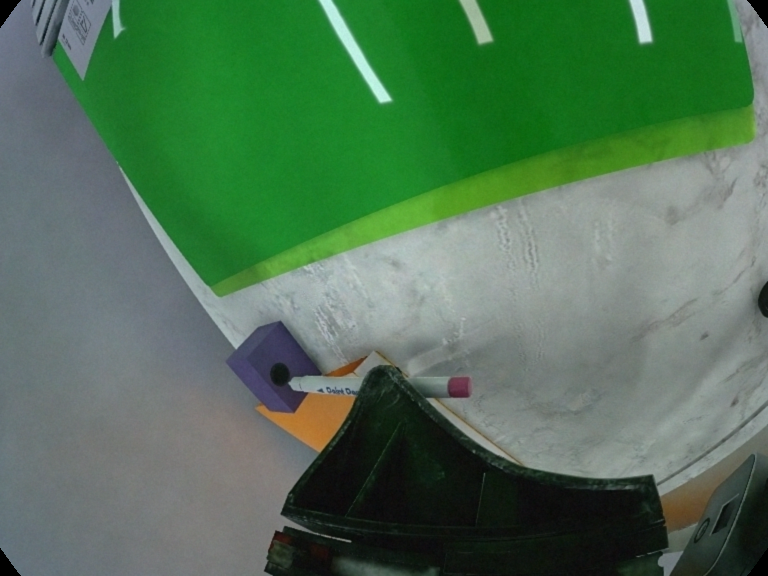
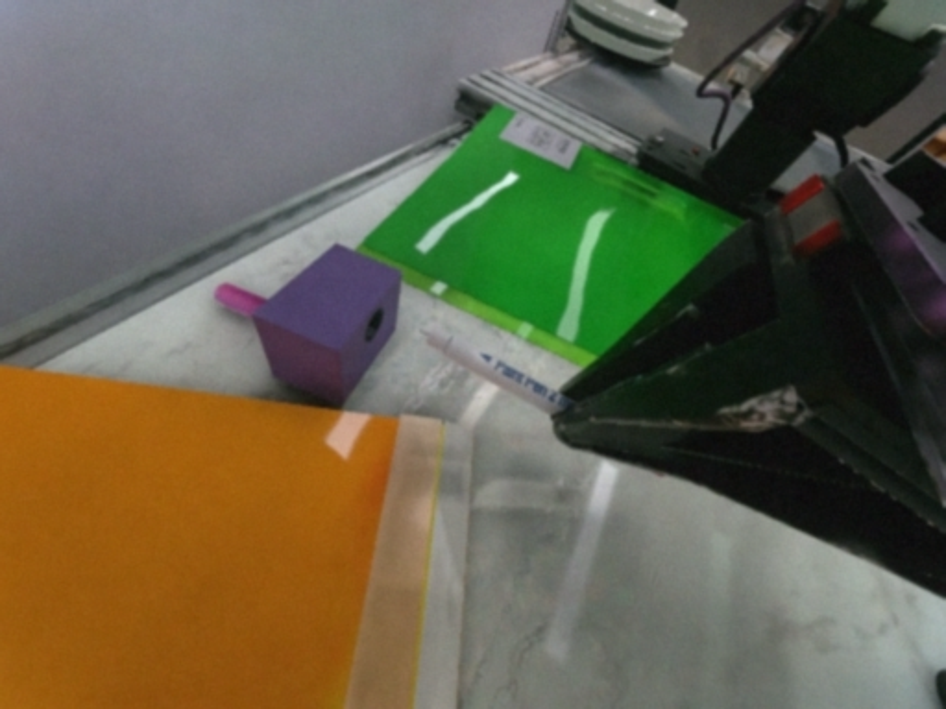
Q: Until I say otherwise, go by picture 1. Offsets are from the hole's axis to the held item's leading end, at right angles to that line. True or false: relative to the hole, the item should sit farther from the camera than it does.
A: True
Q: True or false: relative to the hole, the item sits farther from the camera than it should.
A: False
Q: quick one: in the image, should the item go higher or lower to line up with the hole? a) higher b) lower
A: a
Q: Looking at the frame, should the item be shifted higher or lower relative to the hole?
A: Higher
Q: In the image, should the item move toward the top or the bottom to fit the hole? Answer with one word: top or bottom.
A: top
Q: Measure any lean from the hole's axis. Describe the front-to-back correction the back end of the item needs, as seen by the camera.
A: Leaning toward the camera
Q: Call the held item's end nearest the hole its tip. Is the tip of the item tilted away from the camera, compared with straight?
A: No
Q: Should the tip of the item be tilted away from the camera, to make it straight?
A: Yes
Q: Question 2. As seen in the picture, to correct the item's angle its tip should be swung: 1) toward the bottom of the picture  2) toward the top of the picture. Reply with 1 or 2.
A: 1
